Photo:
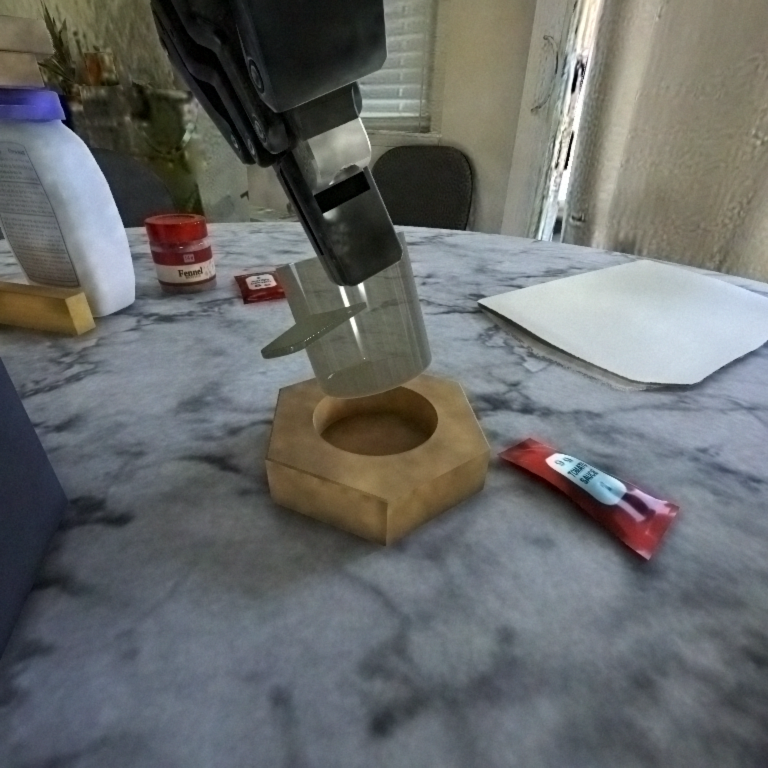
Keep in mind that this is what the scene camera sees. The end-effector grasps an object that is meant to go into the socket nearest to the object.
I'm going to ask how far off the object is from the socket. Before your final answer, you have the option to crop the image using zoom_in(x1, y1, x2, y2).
zoom_in(280, 270, 520, 510)
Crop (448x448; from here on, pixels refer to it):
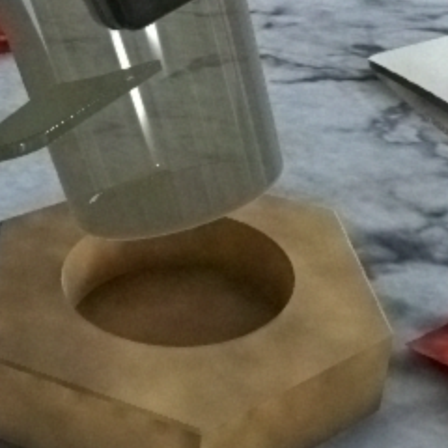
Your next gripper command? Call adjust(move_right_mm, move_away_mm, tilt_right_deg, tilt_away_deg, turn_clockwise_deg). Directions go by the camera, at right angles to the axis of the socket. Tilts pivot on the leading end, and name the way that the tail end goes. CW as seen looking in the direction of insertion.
adjust(-0.3, 0.3, 17, -12, 0)
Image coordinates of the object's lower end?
[181, 197]
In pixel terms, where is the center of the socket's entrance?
[178, 270]
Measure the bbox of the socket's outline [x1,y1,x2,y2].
[61, 210, 294, 346]
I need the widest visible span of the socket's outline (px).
233 px
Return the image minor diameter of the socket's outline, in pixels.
136 px
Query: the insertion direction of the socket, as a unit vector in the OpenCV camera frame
[-0.02, 0.86, 0.52]
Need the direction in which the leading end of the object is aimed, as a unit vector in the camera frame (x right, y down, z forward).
[0.27, 0.91, 0.32]
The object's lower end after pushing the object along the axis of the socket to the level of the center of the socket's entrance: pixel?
[179, 271]
